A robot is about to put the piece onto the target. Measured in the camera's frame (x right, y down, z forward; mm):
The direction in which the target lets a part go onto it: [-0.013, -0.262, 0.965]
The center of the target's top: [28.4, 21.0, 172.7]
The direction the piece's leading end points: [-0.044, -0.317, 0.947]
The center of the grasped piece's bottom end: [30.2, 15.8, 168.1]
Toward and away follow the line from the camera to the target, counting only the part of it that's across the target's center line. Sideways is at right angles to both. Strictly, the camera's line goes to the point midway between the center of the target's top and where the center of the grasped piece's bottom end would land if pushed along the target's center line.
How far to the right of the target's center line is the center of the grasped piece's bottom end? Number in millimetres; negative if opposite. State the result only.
4.4

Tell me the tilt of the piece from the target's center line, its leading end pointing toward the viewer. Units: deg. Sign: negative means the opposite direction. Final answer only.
3.8

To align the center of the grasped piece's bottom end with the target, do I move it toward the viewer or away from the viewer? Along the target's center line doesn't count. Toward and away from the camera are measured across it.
Away
